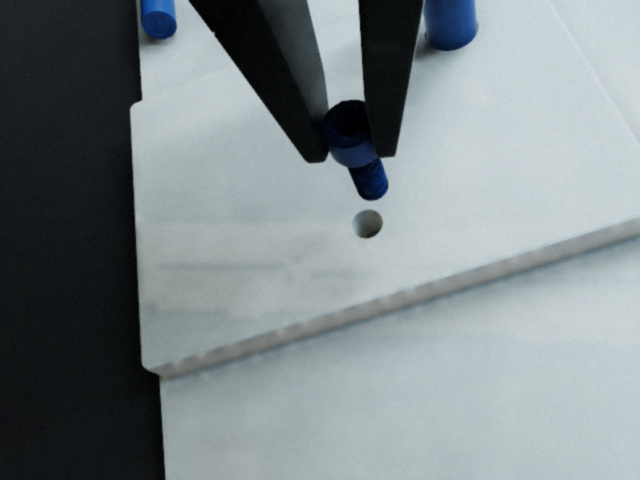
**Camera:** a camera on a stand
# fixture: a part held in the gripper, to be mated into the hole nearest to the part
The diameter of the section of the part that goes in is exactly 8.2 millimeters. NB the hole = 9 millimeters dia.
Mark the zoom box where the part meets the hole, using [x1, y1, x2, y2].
[300, 120, 470, 290]
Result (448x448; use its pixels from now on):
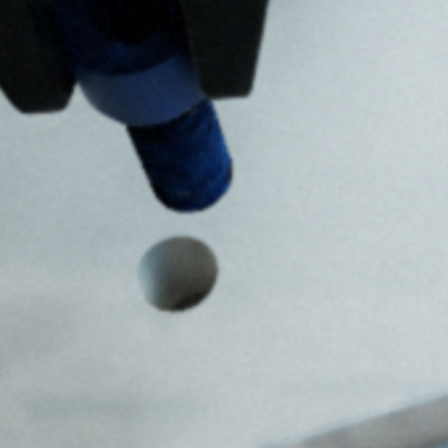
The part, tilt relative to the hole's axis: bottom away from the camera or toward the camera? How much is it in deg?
Away, 2°
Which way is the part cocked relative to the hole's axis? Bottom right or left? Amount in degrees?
Left, 1°
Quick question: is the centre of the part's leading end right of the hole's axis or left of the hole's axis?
Right
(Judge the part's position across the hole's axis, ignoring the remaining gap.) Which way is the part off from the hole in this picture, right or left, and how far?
Right, 6 mm
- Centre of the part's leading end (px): (193, 178)
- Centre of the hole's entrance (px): (175, 273)
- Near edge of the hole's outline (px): (190, 307)
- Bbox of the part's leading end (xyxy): [152, 142, 234, 215]
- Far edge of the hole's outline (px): (161, 241)
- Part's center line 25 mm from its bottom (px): (140, 34)
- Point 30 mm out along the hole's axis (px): (104, 128)
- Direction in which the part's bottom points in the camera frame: [0.26, 0.40, 0.88]
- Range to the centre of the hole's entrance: 15.8 cm
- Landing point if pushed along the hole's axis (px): (226, 257)
